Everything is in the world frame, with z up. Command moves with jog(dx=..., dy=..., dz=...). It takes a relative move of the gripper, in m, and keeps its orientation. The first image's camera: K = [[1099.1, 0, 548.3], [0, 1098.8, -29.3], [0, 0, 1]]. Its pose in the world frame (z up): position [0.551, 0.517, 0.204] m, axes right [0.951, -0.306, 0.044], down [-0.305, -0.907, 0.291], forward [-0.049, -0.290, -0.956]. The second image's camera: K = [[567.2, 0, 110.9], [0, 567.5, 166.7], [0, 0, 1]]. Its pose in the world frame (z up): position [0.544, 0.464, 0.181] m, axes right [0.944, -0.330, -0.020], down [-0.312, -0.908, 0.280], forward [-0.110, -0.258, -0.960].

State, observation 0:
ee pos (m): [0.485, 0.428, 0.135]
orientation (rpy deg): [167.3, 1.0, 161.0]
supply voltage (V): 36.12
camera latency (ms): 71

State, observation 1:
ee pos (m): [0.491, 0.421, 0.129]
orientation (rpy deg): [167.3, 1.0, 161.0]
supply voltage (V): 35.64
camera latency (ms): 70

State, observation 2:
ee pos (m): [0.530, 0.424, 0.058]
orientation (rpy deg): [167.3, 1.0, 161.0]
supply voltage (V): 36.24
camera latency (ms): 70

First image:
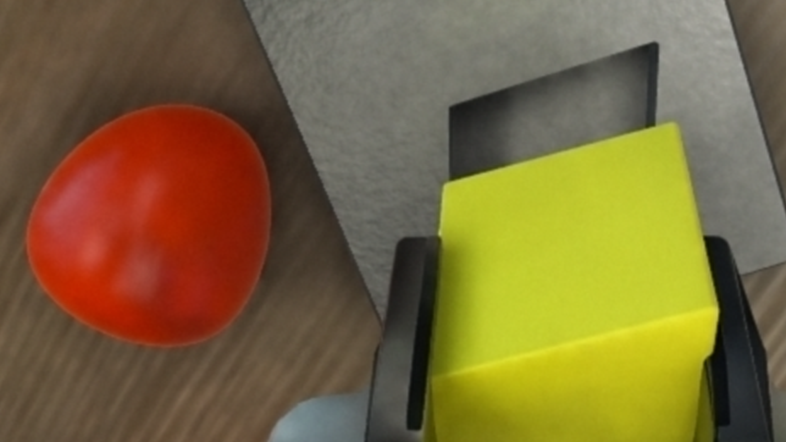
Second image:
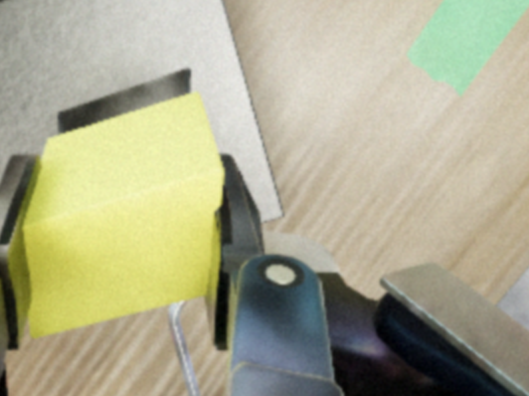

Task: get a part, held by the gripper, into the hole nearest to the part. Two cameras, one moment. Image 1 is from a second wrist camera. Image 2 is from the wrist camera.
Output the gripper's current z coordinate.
0.058 m
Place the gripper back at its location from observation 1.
jog(dx=-0.039, dy=-0.003, dz=0.071)
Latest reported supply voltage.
36.24 V
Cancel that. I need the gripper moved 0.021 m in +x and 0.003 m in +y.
jog(dx=0.021, dy=0.003, dz=0.000)
